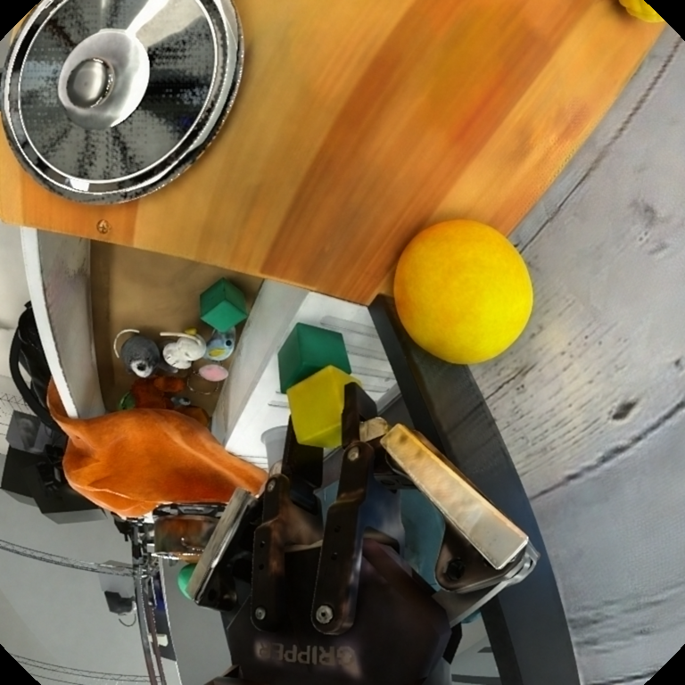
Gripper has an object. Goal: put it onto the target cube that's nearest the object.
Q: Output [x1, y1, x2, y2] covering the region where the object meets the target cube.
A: [270, 300, 430, 460]
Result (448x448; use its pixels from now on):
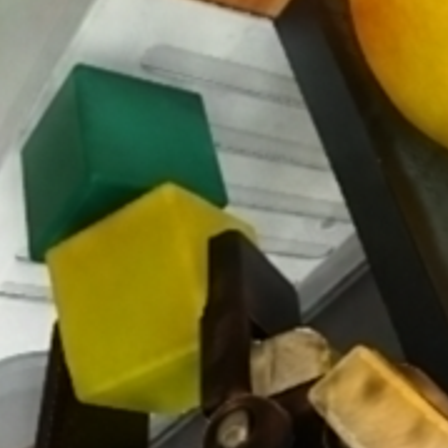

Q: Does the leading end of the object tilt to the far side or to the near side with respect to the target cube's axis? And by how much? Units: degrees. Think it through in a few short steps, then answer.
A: Leading end at x=151, y=237
20 mm back along its center line: x=177, y=335
If it were straight, that would be at x=171, y=332
The difference has a component of 4.6 px to the far side
At about 2.43 px/mm, that's 4.6 / 2.43 = 1.9 mm
Its back end leans asin(1.9 / 20) = 5° that way, so its leading end points to the near side
Answer: 5° to the near side

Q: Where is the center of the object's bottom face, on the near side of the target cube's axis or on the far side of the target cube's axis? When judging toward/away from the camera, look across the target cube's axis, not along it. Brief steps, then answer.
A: Leading end at x=151, y=237, target cube at x=129, y=236
Gap along the axis ≈ 2.9 mm
Pushed straight on, it lands at x=148, y=224
Its miss has a component of 8.2 px to the near side
Scale that way ≈ 2.84 px/mm
Offset = 8.2 / 2.84 = 2.9 mm
Answer: Near side

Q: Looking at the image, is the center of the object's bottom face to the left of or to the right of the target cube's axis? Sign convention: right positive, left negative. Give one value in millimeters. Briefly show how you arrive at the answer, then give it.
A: Leading end at x=151, y=237, target cube at x=129, y=236
Gap along the axis ≈ 2.9 mm
Pushed straight on, it lands at x=148, y=224
Its miss has a component of 21.9 px right
Scale that way ≈ 5.32 px/mm
Offset = 21.9 / 5.32 = 4.1 mm
Answer: +4.1

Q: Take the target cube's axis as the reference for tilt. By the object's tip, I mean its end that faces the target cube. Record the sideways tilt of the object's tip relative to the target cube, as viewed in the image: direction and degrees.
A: Left, 3°

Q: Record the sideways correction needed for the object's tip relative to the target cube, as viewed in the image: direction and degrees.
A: Right, 3°

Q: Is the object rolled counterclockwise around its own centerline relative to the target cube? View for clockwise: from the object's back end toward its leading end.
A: No

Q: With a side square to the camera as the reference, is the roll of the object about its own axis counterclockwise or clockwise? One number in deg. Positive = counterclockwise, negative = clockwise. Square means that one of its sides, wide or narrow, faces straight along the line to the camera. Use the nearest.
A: +30
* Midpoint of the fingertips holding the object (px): x=171, y=296
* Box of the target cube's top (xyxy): [28, 178, 233, 283]
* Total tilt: 6°
